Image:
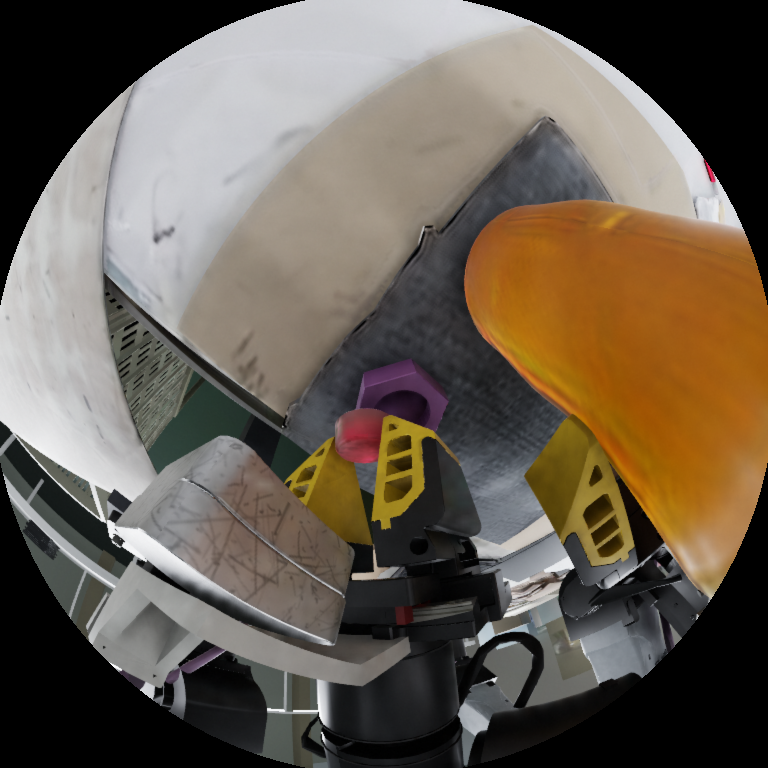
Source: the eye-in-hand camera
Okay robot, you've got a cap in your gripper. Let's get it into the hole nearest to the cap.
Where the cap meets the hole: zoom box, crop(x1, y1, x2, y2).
crop(230, 320, 480, 570)
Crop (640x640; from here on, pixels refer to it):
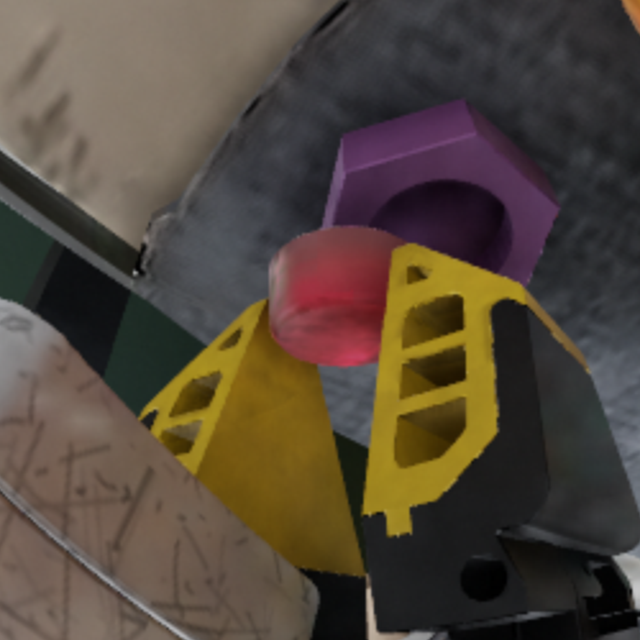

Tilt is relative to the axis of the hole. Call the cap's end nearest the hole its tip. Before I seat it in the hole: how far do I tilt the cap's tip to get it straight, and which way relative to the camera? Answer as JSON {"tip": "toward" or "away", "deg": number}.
{"tip": "away", "deg": 20}

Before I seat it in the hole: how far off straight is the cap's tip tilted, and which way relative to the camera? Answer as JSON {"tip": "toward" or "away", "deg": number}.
{"tip": "toward", "deg": 20}

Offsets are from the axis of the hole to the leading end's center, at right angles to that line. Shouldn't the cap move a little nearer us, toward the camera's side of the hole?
No

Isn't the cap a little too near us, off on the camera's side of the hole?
Yes

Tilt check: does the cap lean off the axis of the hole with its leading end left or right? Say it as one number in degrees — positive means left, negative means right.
-1

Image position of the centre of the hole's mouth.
(439, 243)

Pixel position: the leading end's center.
(345, 266)

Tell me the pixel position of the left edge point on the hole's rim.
(364, 253)

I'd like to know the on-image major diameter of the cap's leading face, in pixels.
150

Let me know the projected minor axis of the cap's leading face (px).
79

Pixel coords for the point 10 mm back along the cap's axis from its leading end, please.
(347, 307)

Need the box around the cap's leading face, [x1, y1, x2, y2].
[270, 223, 420, 302]

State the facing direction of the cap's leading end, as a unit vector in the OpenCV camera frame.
[-0.08, -0.76, 0.64]

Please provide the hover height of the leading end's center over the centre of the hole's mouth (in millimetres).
8

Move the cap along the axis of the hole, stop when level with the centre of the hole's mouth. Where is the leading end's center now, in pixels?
(344, 244)
